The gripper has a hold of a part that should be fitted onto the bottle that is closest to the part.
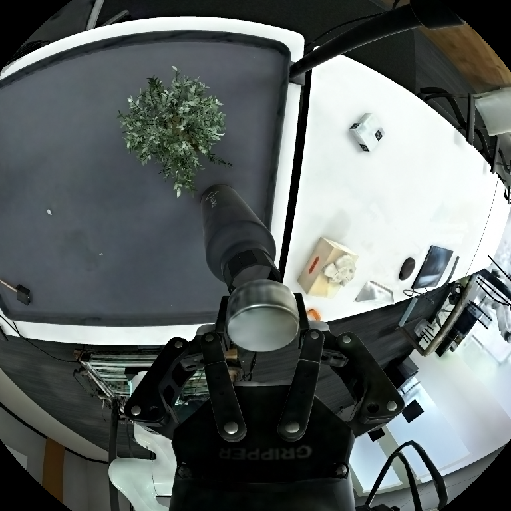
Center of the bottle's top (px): [255, 286]
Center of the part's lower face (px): [261, 306]
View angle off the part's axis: 43.9°
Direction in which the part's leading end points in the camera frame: [-0.01, -0.51, 0.86]
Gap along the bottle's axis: 0.0196 m
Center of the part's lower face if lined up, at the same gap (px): [262, 302]
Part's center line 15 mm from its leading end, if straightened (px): [268, 320]
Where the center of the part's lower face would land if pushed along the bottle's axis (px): [254, 290]
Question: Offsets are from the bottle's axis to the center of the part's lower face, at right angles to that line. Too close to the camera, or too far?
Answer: Too far.
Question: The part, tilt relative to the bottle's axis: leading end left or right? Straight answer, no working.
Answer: Right
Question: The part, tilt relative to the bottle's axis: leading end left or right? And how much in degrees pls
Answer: 14.2° right
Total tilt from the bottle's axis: 14.5°
